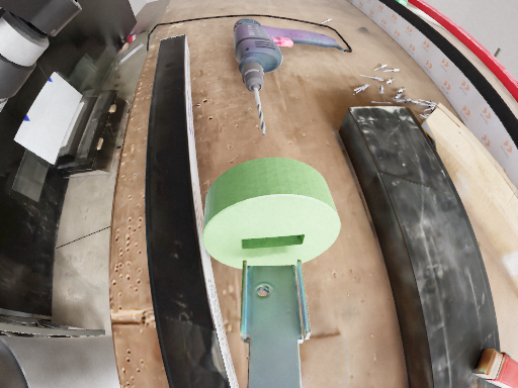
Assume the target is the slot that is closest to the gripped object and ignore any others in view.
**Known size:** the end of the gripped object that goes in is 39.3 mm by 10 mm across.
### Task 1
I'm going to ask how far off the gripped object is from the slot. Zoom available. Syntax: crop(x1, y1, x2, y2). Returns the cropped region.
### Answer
crop(160, 178, 370, 388)
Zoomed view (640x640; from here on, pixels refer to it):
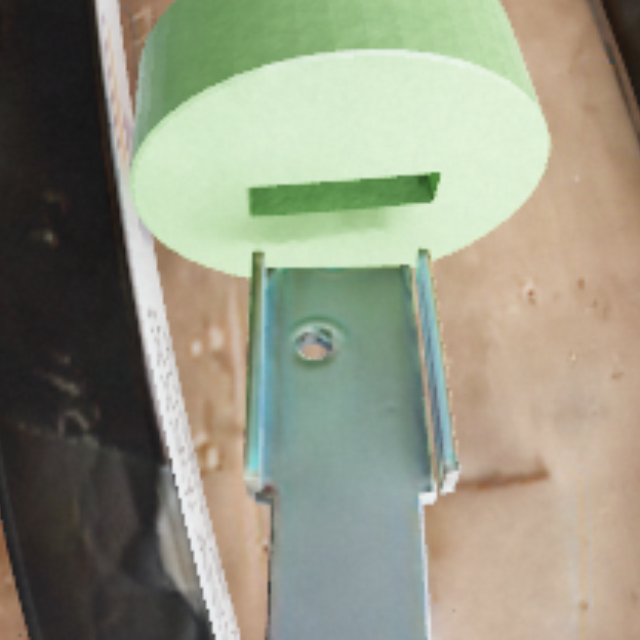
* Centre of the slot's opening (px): (343, 195)
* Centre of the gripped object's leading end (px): (339, 261)
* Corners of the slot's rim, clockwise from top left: (244, 187), (442, 171), (433, 202), (249, 217)
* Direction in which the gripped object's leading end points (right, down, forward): [0.01, -0.55, 0.83]
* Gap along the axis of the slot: 10 mm
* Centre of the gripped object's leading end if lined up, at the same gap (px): (348, 236)
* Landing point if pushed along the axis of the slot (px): (335, 222)

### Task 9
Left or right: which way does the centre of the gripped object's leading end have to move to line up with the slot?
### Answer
Right

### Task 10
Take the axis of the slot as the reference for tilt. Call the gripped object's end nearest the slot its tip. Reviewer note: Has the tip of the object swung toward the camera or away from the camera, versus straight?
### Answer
The tip has swung 14° away from the camera.

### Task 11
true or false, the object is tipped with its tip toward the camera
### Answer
false

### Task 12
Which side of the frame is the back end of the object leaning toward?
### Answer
Left

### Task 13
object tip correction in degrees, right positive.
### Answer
-3

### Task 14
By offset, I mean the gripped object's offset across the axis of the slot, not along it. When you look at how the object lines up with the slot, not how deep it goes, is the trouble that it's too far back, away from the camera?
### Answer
Yes

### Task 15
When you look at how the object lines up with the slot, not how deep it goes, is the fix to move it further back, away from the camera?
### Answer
No
